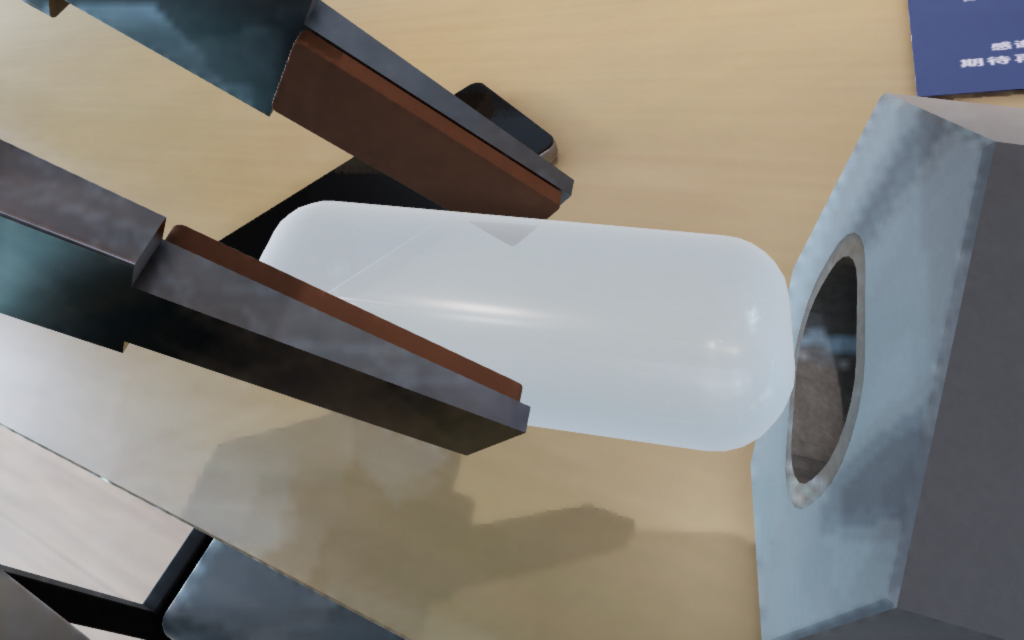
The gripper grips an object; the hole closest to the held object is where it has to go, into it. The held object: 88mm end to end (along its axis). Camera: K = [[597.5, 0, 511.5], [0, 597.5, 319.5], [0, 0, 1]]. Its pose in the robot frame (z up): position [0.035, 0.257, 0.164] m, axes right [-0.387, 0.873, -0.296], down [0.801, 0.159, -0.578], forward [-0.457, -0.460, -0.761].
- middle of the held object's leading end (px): x=785, y=349
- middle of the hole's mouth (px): x=821, y=367
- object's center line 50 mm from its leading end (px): x=473, y=314
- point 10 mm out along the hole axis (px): x=755, y=353
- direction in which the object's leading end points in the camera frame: [0.98, 0.11, -0.16]
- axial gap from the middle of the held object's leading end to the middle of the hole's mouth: 6.2 mm
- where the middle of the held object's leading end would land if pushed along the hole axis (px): x=828, y=358
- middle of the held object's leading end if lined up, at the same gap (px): x=779, y=358
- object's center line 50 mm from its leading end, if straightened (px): x=483, y=285

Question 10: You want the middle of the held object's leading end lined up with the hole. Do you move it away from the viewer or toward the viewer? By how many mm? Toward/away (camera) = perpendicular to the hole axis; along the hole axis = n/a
away, 2.7 mm

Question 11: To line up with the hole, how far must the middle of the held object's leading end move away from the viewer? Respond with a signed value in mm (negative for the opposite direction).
2.7

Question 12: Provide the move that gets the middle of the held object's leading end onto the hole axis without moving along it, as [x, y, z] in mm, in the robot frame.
[0.0, -0.7, -3.1]

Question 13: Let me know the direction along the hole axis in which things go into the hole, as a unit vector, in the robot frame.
[-0.09, 0.97, -0.23]

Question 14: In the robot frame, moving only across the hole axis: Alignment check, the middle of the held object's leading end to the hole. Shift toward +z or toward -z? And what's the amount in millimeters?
-z, 3.1 mm

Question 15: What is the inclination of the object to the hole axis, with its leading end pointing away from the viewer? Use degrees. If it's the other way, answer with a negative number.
4

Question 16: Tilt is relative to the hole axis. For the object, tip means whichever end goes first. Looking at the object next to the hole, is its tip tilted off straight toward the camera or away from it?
Its tip is tilted off away from the camera.

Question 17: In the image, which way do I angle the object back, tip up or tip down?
Tip down
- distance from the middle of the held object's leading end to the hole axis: 3.2 mm
